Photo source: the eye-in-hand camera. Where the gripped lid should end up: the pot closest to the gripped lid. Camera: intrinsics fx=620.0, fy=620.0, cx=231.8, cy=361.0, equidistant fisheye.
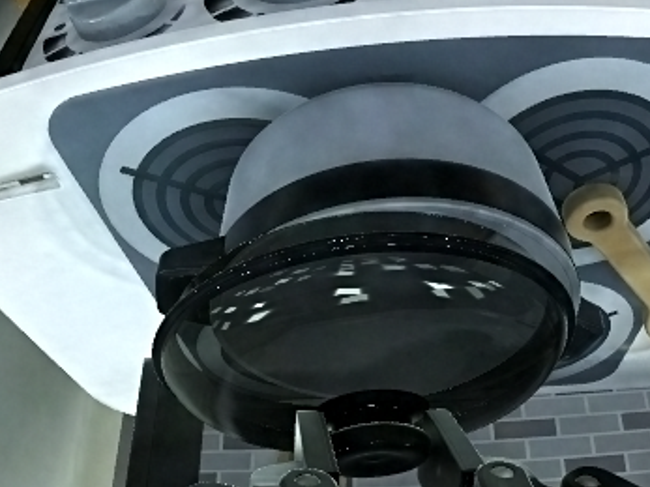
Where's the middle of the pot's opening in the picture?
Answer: (396, 329)
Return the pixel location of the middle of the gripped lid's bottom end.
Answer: (363, 333)
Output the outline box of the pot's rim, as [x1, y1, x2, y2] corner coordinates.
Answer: [219, 212, 571, 400]
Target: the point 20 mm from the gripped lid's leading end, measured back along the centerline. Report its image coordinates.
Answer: (369, 397)
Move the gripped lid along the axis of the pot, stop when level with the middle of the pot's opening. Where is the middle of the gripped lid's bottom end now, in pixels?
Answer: (361, 292)
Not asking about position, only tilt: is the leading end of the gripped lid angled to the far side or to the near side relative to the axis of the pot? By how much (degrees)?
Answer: 1 degree to the near side
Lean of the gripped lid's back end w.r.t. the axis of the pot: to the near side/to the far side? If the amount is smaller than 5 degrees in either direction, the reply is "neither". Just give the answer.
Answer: neither
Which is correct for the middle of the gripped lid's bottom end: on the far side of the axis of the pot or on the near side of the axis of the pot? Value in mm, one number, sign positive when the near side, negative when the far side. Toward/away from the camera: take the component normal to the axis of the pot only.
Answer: +22.9
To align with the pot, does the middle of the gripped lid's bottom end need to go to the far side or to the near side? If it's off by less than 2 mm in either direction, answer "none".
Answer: far side
